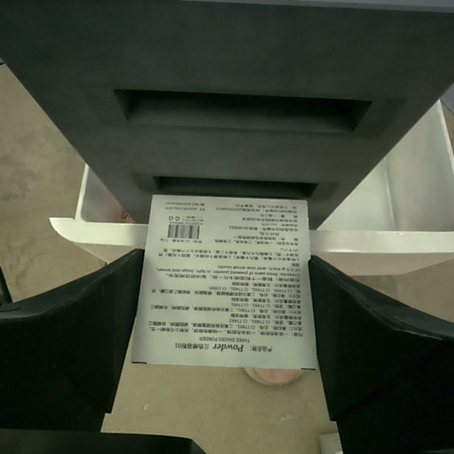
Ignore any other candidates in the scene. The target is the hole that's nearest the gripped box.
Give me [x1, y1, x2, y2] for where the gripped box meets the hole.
[80, 150, 350, 420]
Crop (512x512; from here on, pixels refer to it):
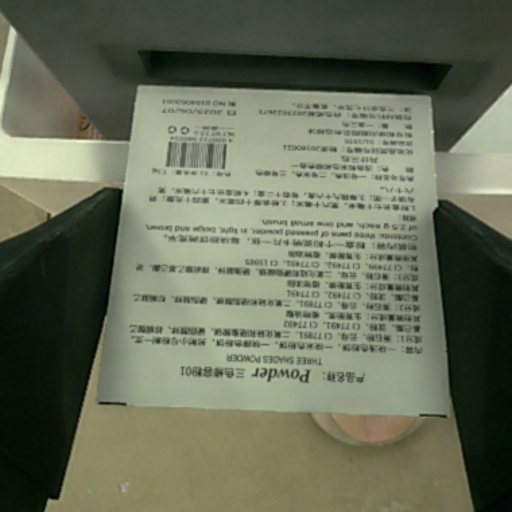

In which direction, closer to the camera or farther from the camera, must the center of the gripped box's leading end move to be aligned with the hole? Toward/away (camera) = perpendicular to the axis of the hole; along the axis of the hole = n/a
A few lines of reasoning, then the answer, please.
Leading end at (283, 101), hole at (293, 71)
Gap along the axis ≈ 4.1 mm
Pushed straight in, it lands at (284, 87)
Its miss has a component of 17.3 px farther from the camera
Scale that way ≈ 1.6 px/mm
Offset = 17.3 / 1.6 = 10.8 mm
Answer: Closer

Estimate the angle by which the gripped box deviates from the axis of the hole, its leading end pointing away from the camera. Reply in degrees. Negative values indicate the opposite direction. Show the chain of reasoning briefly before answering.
If it were straight, the gripped box would be seen about 67° from end-on
It's seen about 65° from end-on
Its back end leans 67 - 65 = 2° closer to the camera, so its leading end points farther from the camera
Answer: 2

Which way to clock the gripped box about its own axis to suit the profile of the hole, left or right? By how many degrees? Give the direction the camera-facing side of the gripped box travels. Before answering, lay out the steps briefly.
Across its leading end, its midline runs from (142, 96) to (424, 106)
Matched to the hole, that would run from (142, 96) to (424, 107)
So it's rolled about 0°
Answer: 0 degrees
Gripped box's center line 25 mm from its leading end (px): (280, 189)
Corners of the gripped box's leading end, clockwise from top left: (136, 84), (431, 95), (418, 117), (148, 107)
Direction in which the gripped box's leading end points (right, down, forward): [0.04, -0.94, 0.35]
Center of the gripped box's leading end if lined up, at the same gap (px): (293, 85)
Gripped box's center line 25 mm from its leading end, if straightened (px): (280, 189)
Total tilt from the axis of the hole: 2 degrees
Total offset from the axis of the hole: 11.0 mm
